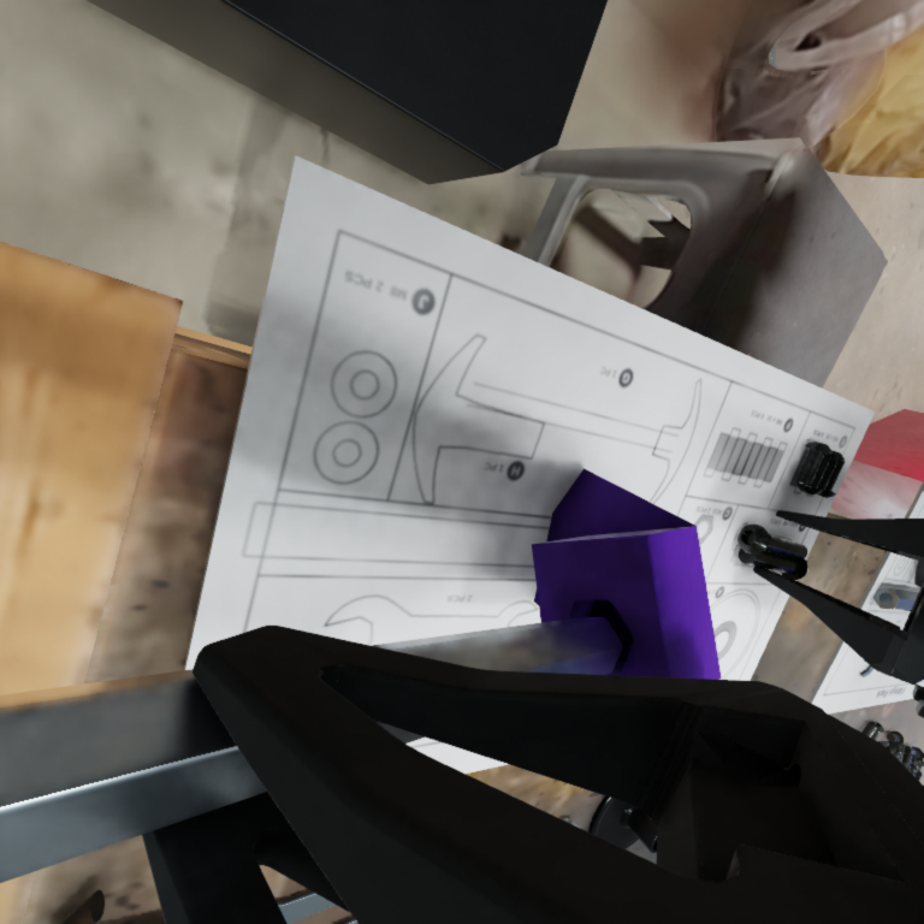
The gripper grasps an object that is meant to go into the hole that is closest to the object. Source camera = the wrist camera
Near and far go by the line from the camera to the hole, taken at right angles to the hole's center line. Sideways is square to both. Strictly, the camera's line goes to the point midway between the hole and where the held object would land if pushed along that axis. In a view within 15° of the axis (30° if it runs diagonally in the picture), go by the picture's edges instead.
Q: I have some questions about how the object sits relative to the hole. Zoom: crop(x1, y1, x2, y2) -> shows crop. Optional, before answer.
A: crop(400, 450, 700, 750)
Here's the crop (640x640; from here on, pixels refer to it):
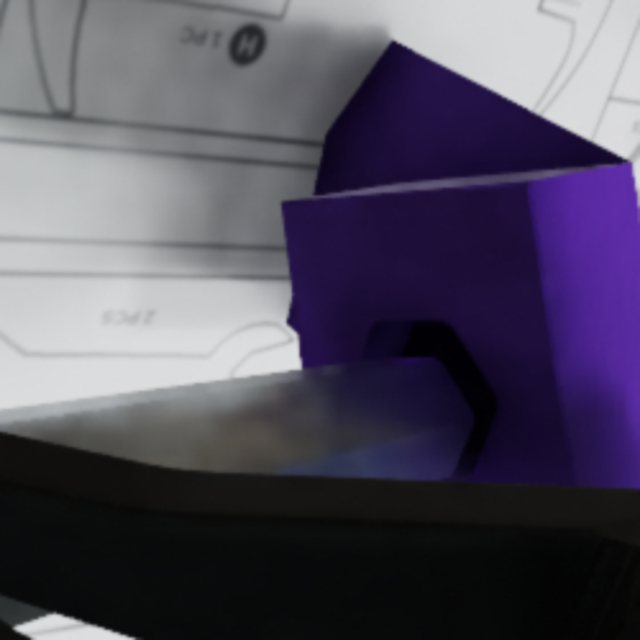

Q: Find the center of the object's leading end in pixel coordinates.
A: (415, 416)

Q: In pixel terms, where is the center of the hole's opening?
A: (420, 397)

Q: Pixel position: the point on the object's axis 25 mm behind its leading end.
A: (331, 435)

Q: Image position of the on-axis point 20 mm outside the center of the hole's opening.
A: (345, 429)

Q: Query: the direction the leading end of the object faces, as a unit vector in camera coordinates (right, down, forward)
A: [0.61, 0.16, 0.78]

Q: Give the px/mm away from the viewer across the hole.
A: 5.8

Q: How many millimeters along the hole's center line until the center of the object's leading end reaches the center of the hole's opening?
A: 3.0 mm

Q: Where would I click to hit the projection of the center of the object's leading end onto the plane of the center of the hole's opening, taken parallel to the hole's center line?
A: (425, 411)

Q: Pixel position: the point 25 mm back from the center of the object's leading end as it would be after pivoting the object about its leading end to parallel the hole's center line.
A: (317, 460)

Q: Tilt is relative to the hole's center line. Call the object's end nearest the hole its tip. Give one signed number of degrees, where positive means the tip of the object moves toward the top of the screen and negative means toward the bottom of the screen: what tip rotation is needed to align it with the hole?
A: 4.5

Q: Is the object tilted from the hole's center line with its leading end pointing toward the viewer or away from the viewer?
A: away

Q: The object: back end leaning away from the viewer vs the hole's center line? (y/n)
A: no
